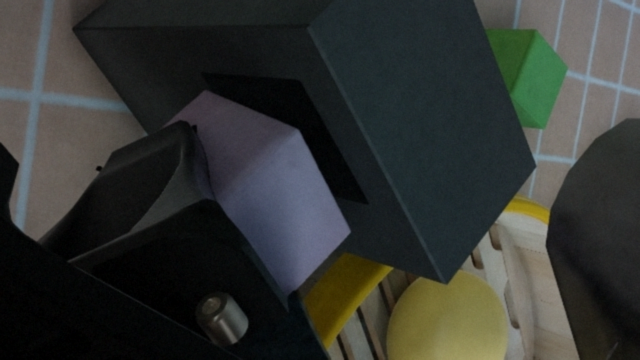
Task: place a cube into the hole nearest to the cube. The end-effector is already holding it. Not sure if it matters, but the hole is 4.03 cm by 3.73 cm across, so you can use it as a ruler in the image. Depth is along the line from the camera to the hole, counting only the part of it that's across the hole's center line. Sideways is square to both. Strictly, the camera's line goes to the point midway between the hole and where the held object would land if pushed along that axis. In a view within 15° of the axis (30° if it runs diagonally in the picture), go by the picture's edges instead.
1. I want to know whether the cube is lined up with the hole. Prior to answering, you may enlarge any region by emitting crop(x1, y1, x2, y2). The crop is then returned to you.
crop(130, 20, 390, 280)
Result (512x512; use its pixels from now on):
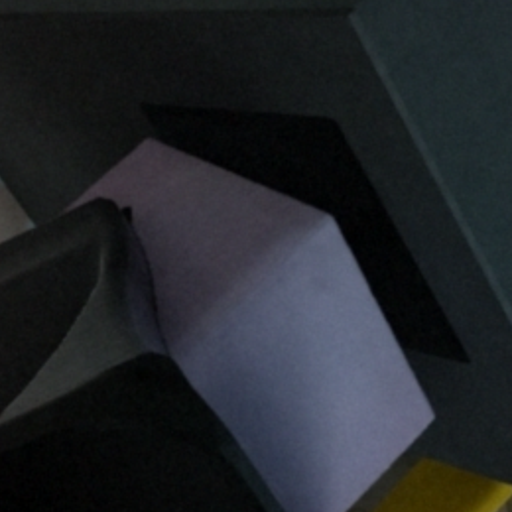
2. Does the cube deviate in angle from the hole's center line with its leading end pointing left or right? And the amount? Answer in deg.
Right, 1 degree
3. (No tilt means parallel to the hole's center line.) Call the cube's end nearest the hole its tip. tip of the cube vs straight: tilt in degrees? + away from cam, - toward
-4°
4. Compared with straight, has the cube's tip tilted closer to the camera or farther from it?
Closer to the camera.
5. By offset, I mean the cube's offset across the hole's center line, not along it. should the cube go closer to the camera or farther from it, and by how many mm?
closer to the camera, 5.5 mm
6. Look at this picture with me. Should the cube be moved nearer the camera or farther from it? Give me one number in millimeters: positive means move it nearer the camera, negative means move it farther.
+5.5 mm
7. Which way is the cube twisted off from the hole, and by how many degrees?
Clockwise, 8°
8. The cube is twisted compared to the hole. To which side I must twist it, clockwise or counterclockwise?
Counterclockwise
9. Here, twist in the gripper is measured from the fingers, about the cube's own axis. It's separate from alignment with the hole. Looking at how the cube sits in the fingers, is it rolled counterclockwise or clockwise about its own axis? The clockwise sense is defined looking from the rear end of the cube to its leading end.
Clockwise
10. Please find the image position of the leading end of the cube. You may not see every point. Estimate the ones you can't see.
(292, 272)
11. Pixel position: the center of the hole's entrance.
(299, 230)
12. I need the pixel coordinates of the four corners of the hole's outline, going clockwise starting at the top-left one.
(134, 102), (333, 117), (473, 365), (273, 316)
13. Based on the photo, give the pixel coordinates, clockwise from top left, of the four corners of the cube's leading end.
(145, 133), (338, 208), (443, 414), (257, 321)
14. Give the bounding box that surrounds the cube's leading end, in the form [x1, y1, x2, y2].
[145, 133, 443, 414]
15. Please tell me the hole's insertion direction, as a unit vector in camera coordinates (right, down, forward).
[0.62, -0.67, 0.41]
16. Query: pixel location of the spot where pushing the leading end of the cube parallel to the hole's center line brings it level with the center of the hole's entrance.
(304, 260)
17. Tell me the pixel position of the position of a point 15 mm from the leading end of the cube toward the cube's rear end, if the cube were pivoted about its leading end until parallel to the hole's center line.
(214, 352)
